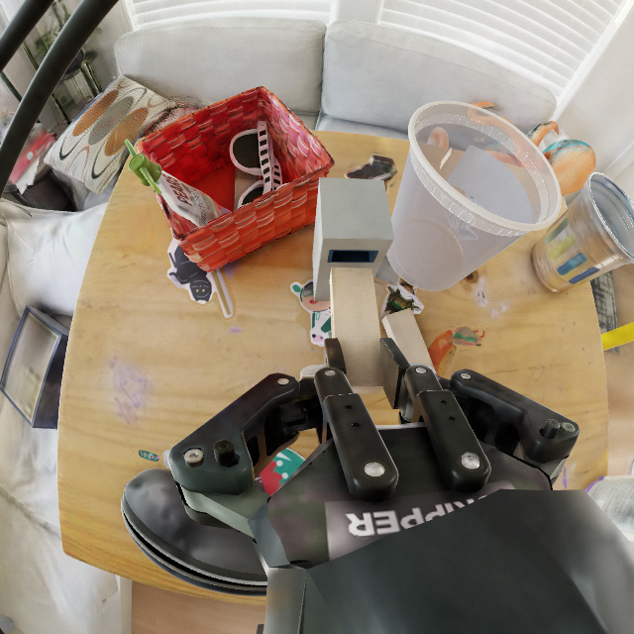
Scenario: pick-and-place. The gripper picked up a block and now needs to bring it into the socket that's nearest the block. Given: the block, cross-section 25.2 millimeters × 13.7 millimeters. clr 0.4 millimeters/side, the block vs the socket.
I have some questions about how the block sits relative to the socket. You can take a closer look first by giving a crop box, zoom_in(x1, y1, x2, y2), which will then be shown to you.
zoom_in(220, 220, 460, 460)
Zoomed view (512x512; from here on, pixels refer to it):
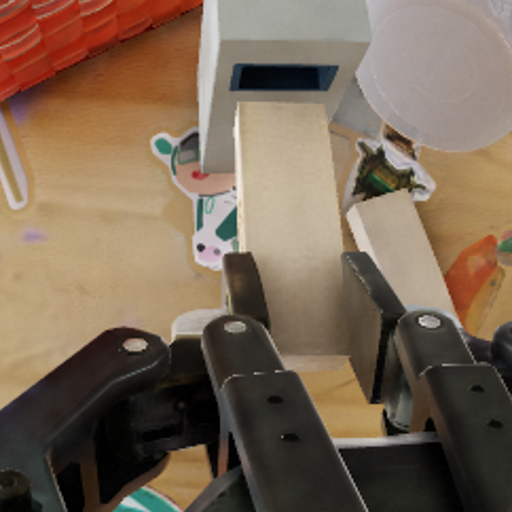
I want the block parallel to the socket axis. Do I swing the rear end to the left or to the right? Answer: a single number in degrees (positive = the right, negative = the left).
-0.5
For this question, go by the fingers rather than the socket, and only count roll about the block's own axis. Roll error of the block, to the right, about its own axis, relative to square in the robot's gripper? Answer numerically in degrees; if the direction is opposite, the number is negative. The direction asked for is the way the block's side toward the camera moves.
-0.5
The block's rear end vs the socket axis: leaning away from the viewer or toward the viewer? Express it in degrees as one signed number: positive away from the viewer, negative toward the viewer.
-12.7
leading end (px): (278, 116)
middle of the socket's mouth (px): (283, 78)
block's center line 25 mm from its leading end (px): (285, 189)
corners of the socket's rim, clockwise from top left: (242, 66), (330, 67), (320, 89), (237, 89)
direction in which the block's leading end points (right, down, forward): [-0.01, -0.87, 0.50]
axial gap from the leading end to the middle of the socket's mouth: 12 mm
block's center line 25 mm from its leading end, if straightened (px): (284, 197)
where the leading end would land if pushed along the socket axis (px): (275, 78)
